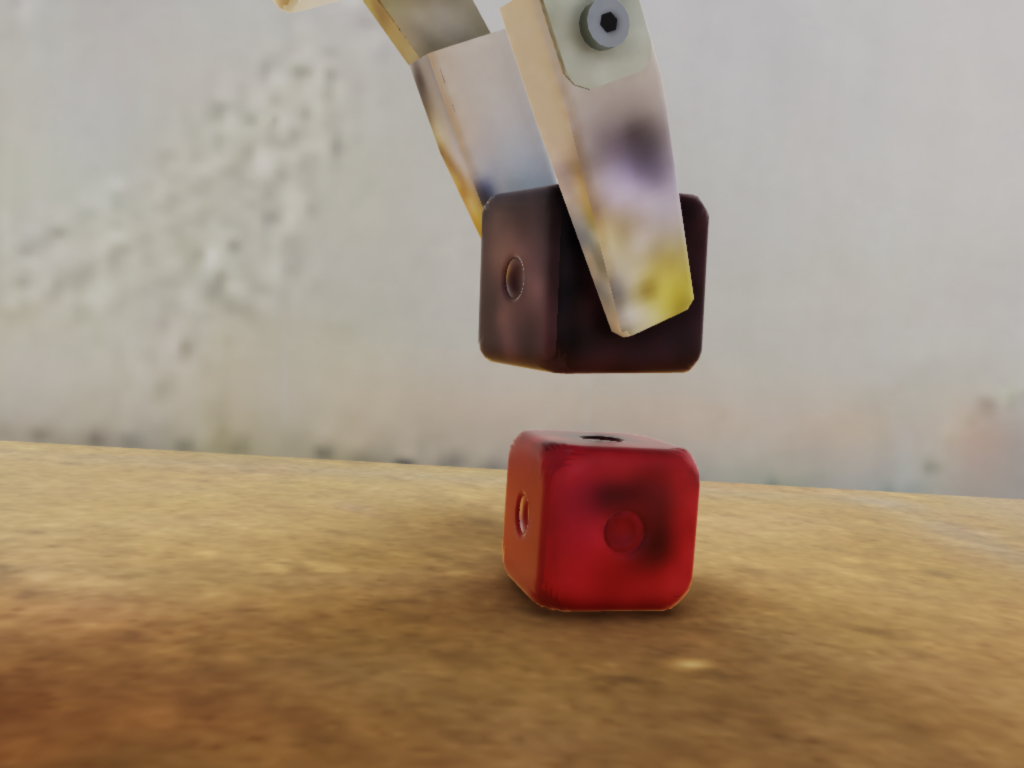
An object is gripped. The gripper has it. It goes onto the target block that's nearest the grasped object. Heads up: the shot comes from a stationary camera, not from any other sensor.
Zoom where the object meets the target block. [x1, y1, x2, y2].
[360, 230, 700, 570]
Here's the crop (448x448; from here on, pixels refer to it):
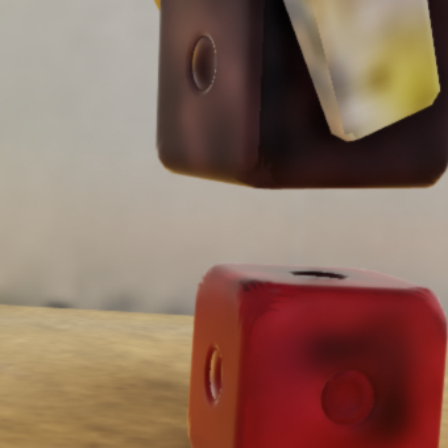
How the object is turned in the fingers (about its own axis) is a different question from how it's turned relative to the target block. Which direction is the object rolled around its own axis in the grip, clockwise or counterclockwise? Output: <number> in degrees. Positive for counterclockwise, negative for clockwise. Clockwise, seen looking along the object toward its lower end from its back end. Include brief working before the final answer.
Across its lower end, its midline runs from (200,181) to (387,180)
Square in the fingers, that would run from (197,180) to (390,180)
So it's rolled about 3° counterclockwise
Final answer: 3
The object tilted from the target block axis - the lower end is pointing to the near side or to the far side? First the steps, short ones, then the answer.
If it were straight, the object would be seen about 88° from end-on
It's seen about 86° from end-on
Its back end leans 88 - 86 = 2° to the near side, so its lower end points to the far side
Final answer: Far side
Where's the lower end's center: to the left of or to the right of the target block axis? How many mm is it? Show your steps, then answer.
Lower end at (297,180), target block at (318,275)
Gap along the axis ≈ 15.0 mm
Pushed straight on, it lands at (290,274)
Its miss has a component of 28.4 px left
Scale that way ≈ 6.26 px/mm
Offset = 28.4 / 6.26 = 4.5 mm
Final answer: 4.5 mm left
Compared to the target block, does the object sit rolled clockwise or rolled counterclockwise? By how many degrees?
12° counterclockwise
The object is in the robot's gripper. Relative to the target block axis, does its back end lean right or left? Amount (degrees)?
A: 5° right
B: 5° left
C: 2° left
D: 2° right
C
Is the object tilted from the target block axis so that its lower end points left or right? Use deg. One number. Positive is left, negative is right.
-2
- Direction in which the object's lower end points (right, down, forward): [-0.03, 1.00, 0.09]
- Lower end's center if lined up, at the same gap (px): (325,182)
